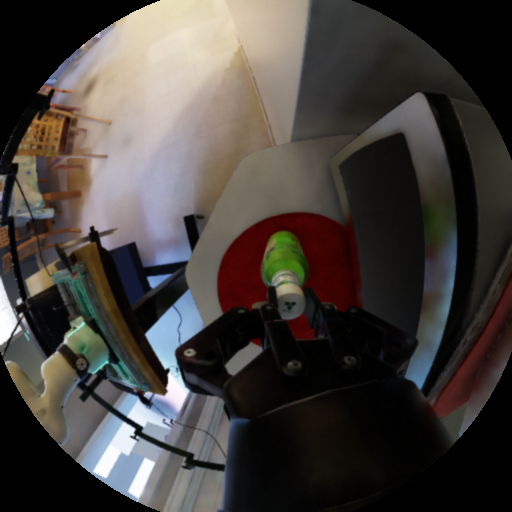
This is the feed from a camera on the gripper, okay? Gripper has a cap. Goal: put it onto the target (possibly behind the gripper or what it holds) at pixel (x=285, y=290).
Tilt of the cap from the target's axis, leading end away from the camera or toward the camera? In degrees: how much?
4 deg toward
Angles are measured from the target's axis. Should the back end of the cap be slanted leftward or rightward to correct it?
It should be slanted leftward.
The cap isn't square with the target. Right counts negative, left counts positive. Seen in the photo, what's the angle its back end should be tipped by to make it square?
5°
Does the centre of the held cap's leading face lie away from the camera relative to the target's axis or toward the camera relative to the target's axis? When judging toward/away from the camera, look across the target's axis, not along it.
toward
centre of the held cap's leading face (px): [287, 296]
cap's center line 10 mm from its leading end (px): [288, 302]
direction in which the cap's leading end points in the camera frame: [0.02, -0.34, 0.94]
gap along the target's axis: 23.5 mm
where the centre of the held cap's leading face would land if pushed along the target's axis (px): [286, 285]
